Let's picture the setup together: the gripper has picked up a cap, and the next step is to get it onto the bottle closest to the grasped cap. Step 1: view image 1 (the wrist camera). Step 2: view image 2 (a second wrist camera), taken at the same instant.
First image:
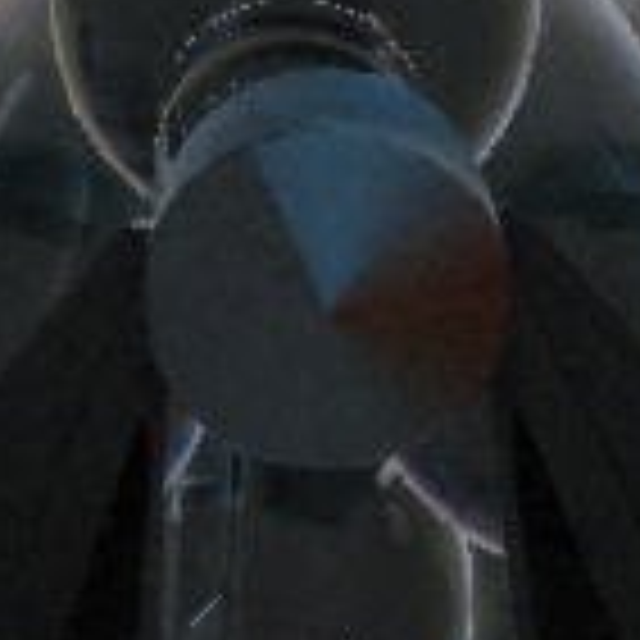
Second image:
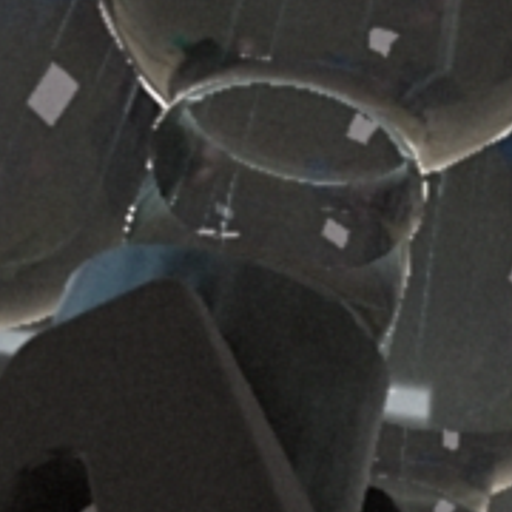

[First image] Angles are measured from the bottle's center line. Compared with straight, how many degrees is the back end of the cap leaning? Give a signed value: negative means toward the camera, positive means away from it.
-5°
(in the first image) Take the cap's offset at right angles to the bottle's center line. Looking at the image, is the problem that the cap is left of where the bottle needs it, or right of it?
It's right of it.
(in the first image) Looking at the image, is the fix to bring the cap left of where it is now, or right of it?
The fix is to bring it left.
